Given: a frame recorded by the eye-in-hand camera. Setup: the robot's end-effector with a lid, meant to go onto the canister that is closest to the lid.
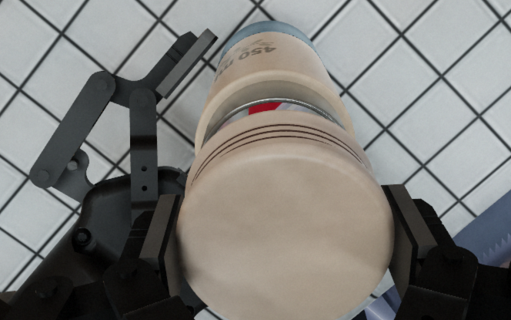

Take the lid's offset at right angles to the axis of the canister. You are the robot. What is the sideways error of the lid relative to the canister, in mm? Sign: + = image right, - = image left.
+0.7 mm
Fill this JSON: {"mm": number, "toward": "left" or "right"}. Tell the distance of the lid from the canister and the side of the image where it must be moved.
{"mm": 0.7, "toward": "left"}
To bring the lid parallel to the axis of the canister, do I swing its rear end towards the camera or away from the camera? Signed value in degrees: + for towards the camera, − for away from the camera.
+3
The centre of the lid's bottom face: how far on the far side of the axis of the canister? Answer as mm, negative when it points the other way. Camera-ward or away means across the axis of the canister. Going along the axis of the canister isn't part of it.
+4.5
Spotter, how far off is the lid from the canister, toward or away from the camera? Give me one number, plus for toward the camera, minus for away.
-4.5 mm
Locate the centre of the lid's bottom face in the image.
(280, 199)
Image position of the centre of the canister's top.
(276, 175)
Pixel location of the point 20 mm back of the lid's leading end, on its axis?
(283, 230)
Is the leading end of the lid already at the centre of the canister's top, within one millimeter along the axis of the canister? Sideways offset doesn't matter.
No
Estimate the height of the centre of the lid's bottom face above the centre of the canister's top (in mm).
10.6
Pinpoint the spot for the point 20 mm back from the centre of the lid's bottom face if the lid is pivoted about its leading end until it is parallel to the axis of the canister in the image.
(282, 227)
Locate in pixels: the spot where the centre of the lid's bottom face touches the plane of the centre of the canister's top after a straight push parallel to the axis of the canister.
(279, 186)
